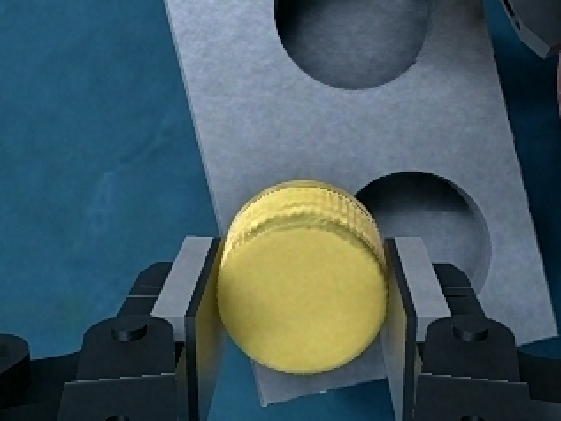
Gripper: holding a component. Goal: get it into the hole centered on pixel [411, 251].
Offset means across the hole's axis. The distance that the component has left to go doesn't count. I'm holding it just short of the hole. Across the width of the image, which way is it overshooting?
To the left.
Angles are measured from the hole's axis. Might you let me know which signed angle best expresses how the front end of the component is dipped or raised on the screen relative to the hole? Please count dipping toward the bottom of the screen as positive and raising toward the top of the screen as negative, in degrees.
-15°
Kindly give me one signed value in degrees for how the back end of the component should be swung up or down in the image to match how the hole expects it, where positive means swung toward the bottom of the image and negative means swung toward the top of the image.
-15°
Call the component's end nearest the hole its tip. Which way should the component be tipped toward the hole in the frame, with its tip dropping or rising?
dropping
